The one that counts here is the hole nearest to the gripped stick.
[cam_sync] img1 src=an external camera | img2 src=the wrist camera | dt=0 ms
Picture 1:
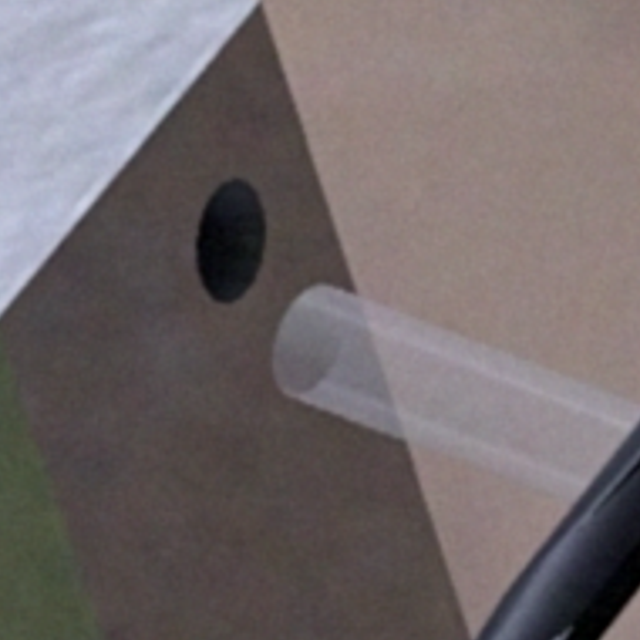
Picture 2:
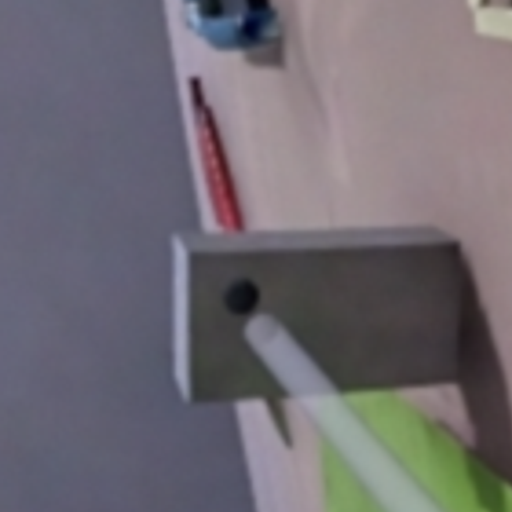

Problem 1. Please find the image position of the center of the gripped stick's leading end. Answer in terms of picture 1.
(308, 340)
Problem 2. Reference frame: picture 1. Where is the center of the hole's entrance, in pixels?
(231, 241)
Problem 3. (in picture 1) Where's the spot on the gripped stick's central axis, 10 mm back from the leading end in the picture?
(433, 388)
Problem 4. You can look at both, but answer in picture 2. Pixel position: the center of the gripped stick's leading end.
(262, 330)
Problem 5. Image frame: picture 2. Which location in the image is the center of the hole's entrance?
(241, 297)
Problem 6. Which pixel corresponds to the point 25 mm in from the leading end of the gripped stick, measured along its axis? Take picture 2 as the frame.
(306, 383)
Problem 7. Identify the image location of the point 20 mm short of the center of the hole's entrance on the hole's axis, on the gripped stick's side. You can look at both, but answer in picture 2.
(260, 322)
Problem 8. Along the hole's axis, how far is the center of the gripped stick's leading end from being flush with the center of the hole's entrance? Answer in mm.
8 mm
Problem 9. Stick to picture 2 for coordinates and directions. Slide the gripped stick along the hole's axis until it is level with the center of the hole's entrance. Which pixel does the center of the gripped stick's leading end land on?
(254, 319)
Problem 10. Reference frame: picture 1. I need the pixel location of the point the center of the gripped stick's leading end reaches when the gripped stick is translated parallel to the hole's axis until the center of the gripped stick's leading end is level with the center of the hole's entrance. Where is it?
(202, 326)
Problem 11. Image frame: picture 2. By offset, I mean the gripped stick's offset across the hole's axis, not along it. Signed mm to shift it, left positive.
3 mm
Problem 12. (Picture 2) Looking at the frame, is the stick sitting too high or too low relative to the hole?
Too low
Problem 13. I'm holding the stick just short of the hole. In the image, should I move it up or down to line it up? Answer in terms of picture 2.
up
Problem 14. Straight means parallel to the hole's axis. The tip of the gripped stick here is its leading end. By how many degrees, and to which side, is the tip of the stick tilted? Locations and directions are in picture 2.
7° to the left
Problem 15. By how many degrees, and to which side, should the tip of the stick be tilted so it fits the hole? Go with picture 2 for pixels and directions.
7° to the right
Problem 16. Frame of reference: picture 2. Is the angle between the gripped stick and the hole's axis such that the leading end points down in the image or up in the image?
Up
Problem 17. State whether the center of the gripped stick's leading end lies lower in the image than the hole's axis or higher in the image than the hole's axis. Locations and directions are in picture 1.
Lower
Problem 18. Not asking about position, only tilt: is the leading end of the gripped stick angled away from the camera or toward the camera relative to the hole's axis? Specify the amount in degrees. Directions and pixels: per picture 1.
Away, 2 degrees
